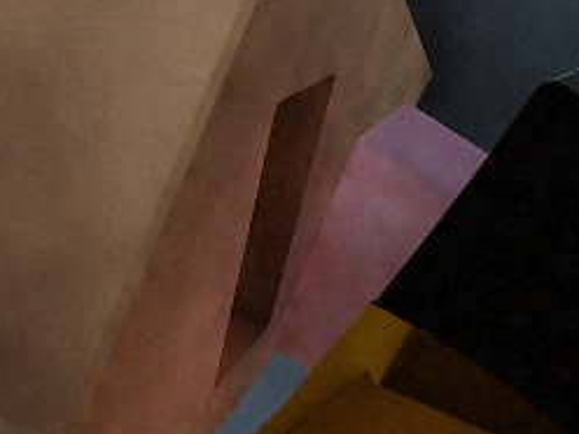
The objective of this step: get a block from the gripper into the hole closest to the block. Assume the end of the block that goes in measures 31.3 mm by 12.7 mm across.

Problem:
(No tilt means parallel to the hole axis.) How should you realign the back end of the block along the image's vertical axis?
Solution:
Tilt it up
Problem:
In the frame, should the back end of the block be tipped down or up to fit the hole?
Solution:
up
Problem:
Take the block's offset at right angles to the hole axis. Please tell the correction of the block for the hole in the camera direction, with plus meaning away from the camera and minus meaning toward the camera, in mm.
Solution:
-6 mm
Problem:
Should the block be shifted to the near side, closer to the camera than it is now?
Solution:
Yes
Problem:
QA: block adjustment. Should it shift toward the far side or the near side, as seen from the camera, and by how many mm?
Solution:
Near side, 6 mm
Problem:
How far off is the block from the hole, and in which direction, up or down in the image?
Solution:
3 mm up
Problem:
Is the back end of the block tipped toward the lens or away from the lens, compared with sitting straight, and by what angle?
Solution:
Toward the lens, 2°
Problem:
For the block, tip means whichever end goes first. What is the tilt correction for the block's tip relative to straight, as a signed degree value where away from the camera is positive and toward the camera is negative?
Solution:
-2°
